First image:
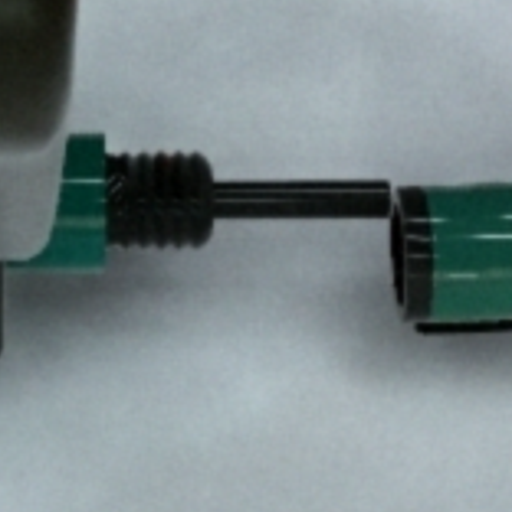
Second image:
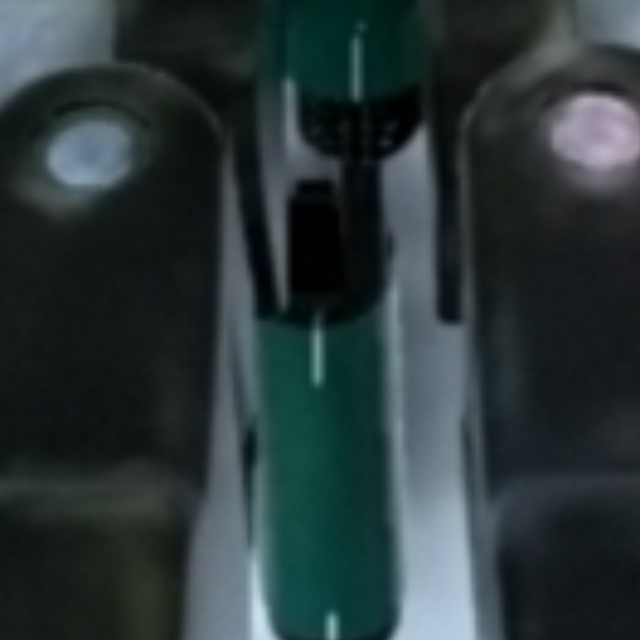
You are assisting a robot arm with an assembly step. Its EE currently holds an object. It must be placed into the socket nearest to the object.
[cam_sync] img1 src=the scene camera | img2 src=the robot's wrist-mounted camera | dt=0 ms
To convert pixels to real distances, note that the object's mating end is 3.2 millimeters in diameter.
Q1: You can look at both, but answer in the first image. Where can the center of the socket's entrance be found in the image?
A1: x=398, y=255
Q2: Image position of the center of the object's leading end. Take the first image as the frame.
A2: x=387, y=199
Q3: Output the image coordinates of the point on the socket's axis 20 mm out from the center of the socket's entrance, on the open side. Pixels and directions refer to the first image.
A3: x=153, y=268
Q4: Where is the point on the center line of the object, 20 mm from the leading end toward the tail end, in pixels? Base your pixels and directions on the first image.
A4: x=142, y=201
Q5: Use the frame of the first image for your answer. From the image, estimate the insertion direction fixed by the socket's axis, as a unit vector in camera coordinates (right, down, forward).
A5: [1.00, -0.05, 0.06]
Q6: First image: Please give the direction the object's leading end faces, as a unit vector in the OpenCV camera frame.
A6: [0.99, 0.00, 0.11]
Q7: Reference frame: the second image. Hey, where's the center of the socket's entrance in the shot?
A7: x=314, y=248
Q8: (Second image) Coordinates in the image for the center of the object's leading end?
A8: x=365, y=271
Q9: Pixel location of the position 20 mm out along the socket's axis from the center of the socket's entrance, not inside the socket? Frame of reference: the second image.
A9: x=302, y=32
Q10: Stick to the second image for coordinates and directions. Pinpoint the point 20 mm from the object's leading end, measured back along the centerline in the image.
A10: x=356, y=68
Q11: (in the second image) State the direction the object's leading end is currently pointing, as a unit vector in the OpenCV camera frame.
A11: [0.10, 0.70, 0.71]
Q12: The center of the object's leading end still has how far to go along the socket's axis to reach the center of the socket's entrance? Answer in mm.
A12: 0.6 mm
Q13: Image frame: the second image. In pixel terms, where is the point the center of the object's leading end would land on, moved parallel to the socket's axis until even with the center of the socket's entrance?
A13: x=365, y=278
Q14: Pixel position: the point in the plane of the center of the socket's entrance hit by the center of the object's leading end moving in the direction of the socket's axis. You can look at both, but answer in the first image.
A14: x=395, y=198
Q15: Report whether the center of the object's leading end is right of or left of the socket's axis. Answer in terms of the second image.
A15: right
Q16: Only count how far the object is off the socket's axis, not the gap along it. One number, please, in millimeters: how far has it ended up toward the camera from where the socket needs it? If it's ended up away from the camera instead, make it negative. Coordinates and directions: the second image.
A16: +3.1 mm
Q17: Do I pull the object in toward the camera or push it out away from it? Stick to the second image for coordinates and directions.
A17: Push it out away from the camera, 3.1 mm.
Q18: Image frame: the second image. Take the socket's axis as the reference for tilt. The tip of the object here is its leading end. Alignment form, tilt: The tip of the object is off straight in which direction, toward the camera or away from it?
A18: The tip is off straight by 4° away from the camera.
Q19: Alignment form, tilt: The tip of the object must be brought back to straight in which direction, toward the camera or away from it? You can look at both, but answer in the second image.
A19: The tip must be brought back 4° toward the camera.
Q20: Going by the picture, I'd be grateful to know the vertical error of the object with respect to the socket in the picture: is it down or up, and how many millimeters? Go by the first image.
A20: Up, 4.6 mm
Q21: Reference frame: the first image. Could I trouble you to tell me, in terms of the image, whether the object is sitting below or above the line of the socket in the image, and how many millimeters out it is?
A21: Above, 4.6 mm
